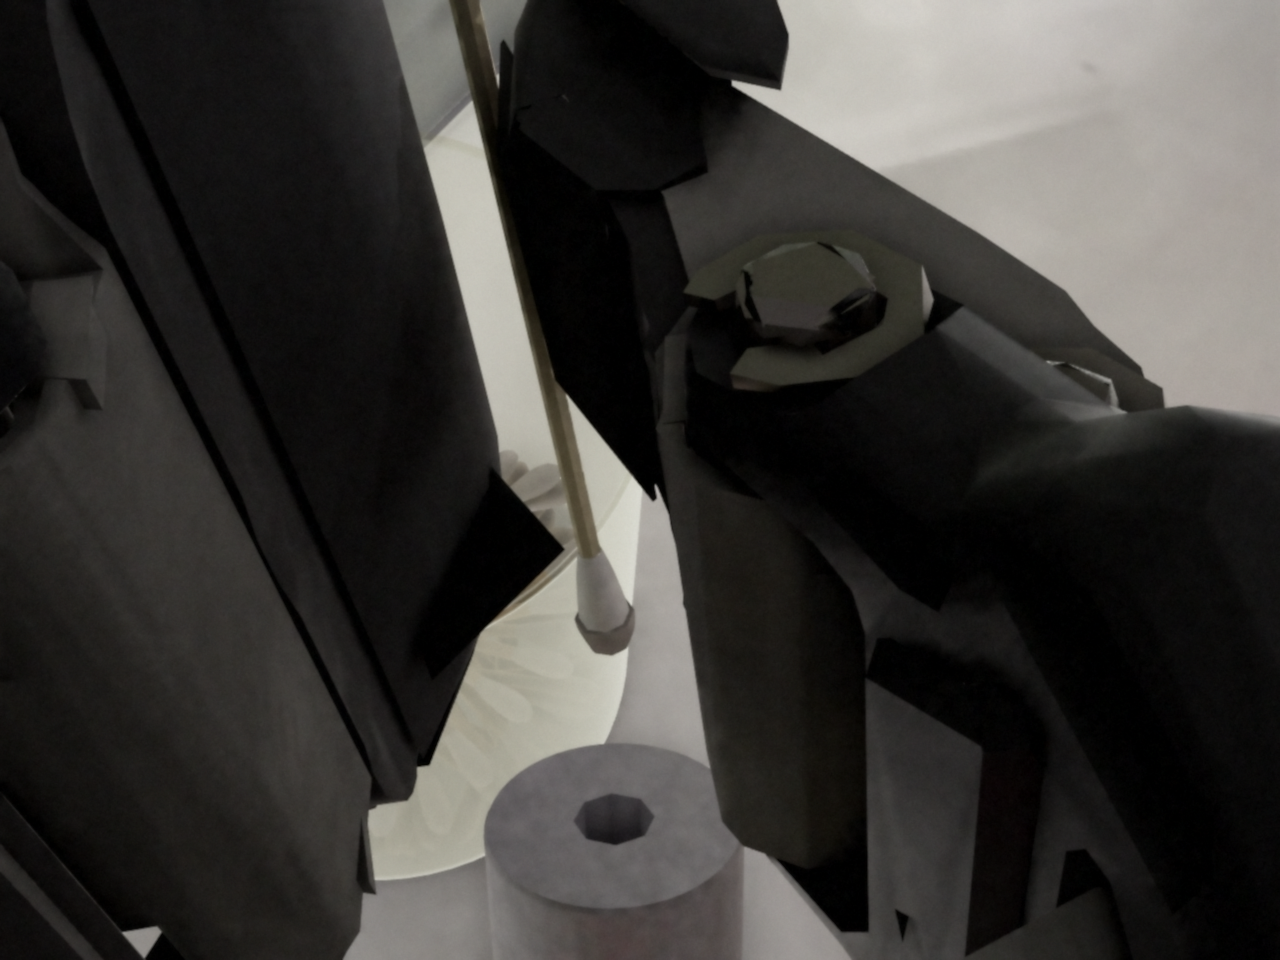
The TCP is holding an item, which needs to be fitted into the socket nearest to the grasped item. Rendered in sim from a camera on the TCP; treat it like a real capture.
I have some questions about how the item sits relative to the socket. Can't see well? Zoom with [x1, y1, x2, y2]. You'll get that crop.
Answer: [410, 230, 1090, 910]
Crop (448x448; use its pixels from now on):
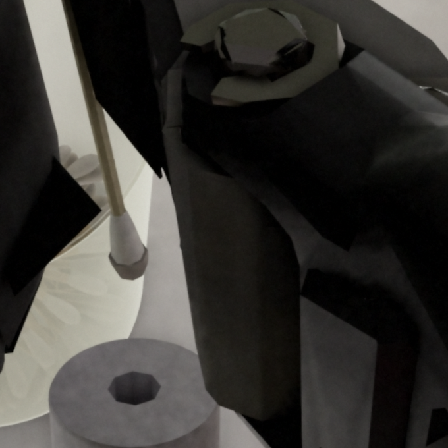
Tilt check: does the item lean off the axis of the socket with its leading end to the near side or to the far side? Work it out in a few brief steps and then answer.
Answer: If it were straight, the item would be seen about 59° from end-on
It's seen about 44° from end-on
Its back end leans 59 - 44 = 15° to the near side, so its leading end points to the far side
Answer: far side
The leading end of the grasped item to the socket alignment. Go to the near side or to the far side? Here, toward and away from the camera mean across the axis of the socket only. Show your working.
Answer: Leading end at (132, 275), socket at (134, 387)
Gap along the axis ≈ 24.0 mm
Pushed straight in, it lands at (136, 404)
Its miss has a component of 16.9 px to the near side
Scale that way ≈ 4.03 px/mm
Offset = 16.9 / 4.03 = 4.2 mm
Answer: far side
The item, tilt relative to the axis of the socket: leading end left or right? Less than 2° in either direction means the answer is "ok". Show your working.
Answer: Leading end at (132, 275)
30 mm back along its center line: (96, 113)
If it were straight, that would be at (127, 82)
The difference has a component of 30.8 px left
At about 7.7 px/mm, that's 30.8 / 7.7 = 4.0 mm
Its back end leans asin(4.0 / 30) = 8° that way, so its leading end points right
Answer: right
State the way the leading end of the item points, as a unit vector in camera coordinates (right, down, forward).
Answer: [0.14, 0.76, 0.64]
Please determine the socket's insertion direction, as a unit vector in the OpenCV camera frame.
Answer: [0.02, 0.91, 0.41]
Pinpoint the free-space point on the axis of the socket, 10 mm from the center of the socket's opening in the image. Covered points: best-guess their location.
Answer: (132, 336)
